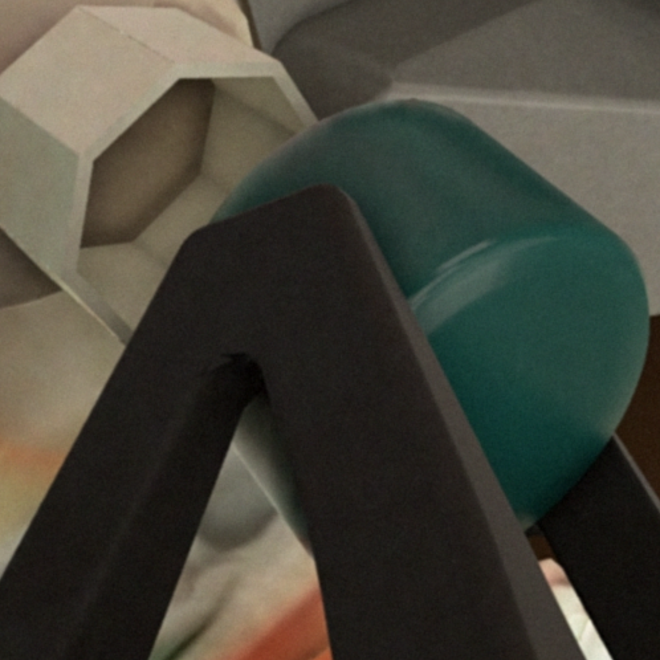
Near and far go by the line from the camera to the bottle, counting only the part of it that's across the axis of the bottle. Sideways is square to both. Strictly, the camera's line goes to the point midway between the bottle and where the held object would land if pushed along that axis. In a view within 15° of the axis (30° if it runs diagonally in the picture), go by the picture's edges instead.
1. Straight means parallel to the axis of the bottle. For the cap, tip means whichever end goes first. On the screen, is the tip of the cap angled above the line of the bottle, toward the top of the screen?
Yes

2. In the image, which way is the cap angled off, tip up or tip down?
Tip up

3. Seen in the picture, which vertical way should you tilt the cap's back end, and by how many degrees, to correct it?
Up, 9°

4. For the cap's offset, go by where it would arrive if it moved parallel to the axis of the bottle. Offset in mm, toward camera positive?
-8.9 mm

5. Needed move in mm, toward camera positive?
8.9 mm

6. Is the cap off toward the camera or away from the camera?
away from the camera
